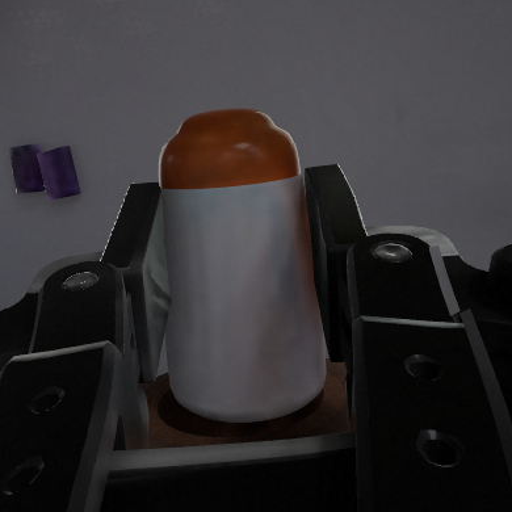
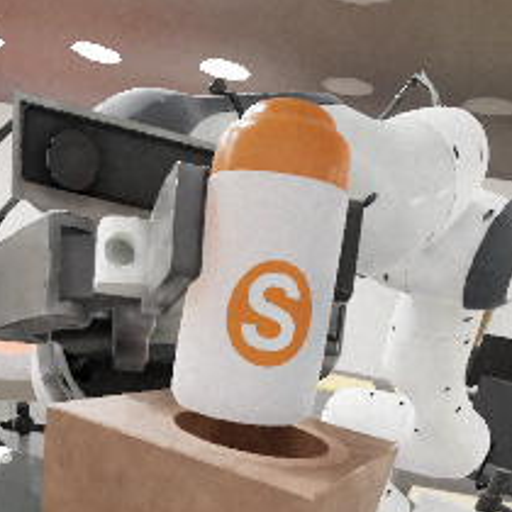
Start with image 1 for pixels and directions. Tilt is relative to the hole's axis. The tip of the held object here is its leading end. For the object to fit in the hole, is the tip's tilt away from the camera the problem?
Yes
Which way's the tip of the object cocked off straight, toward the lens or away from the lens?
Away
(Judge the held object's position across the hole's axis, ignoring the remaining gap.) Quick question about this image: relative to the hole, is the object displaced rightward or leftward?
It's displaced rightward.
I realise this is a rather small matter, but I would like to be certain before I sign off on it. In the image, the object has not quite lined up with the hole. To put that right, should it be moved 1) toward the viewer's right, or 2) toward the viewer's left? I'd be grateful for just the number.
2
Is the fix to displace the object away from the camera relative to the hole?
Yes
